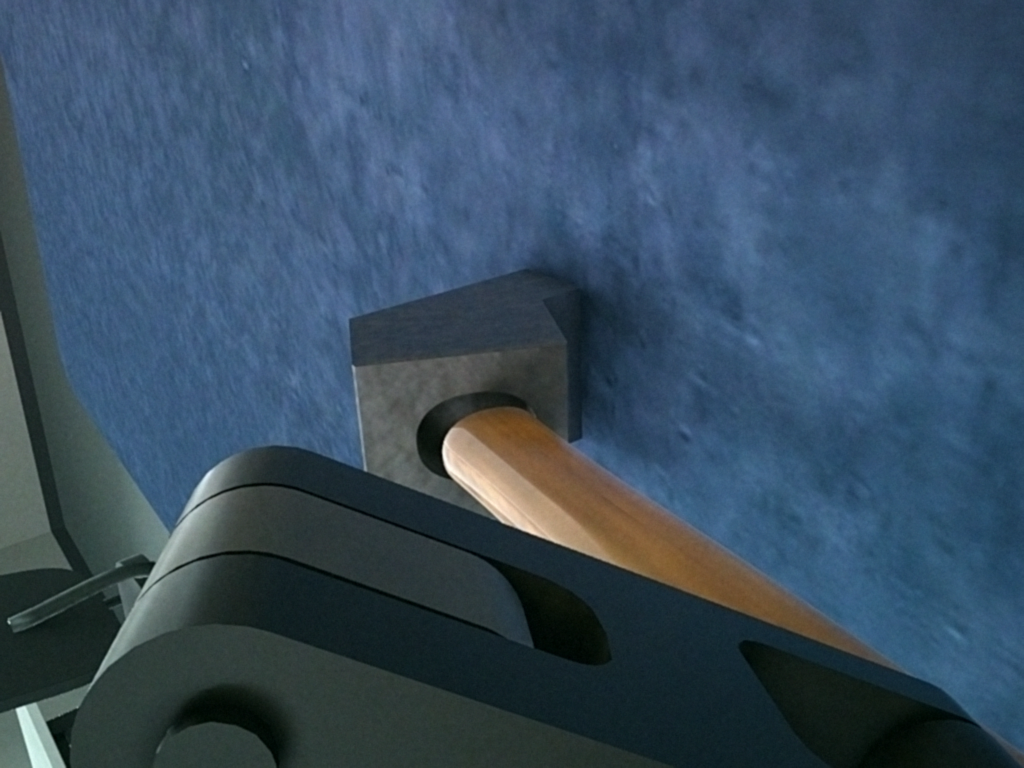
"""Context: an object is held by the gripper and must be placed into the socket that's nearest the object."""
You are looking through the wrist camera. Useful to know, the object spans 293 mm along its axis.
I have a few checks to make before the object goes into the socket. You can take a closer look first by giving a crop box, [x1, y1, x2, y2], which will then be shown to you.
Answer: [270, 348, 690, 768]
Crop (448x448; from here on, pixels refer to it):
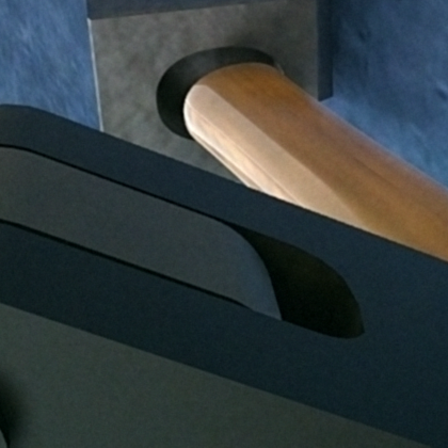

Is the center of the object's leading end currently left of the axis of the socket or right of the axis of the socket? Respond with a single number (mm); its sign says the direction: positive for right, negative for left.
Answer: 2.6

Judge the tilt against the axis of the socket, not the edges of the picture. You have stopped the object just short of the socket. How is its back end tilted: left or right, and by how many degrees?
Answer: Right, 13°

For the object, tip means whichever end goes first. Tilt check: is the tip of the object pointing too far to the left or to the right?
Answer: left

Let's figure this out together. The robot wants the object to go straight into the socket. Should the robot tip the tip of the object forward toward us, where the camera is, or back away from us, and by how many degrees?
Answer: Forward toward us, 7 degrees.

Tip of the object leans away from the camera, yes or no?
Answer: Yes

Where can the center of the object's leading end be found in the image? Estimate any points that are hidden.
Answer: [235, 103]

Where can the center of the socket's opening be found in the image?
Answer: [221, 94]

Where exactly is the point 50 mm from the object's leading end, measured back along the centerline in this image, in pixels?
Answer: [316, 170]

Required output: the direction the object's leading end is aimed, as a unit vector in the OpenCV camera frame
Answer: [-0.34, -0.22, 0.91]

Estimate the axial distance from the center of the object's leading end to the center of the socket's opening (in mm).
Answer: 5.3 mm

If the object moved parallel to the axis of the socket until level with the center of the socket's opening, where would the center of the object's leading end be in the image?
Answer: [232, 93]

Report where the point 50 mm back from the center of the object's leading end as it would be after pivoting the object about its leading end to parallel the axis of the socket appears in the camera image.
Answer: [273, 217]

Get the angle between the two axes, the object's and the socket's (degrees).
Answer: 15°
